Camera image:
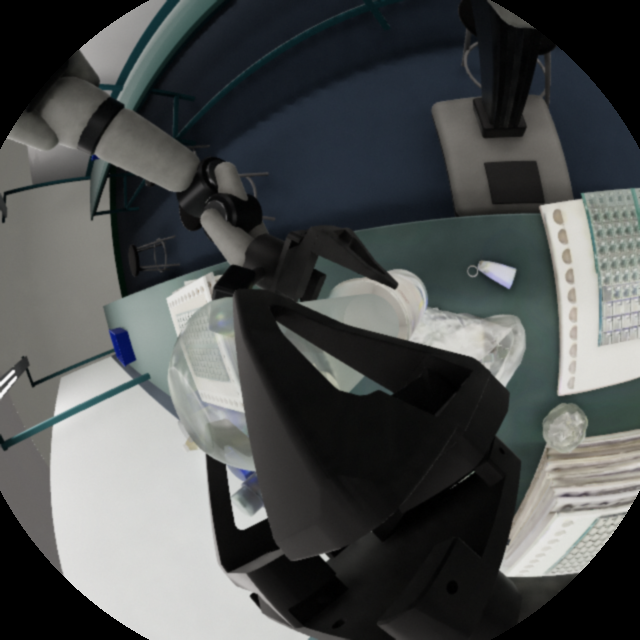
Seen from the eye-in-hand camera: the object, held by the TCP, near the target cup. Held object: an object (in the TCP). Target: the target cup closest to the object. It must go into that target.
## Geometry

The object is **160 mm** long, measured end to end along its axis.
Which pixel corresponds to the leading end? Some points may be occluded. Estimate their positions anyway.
[370, 324]
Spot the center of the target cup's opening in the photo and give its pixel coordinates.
[362, 326]
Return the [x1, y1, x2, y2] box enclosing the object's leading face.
[343, 293, 399, 353]
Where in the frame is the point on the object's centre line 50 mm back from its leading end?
[338, 340]
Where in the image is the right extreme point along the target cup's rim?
[406, 336]
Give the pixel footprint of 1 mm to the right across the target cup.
1.0
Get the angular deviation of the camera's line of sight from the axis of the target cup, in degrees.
31 degrees
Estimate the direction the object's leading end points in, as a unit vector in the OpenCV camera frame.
[0.59, -0.21, 0.78]
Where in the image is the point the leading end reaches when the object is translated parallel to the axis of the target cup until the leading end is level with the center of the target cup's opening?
[373, 321]
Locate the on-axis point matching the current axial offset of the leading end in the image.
[358, 329]
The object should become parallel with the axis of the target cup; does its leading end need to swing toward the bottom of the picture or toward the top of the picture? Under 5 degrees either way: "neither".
neither
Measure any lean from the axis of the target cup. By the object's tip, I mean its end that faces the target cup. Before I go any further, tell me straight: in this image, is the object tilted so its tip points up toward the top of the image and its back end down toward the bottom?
No
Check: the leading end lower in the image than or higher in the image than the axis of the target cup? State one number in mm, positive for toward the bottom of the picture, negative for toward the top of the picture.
-7.1
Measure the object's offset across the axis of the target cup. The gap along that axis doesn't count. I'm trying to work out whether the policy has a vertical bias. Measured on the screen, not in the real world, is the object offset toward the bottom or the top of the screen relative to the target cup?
Top
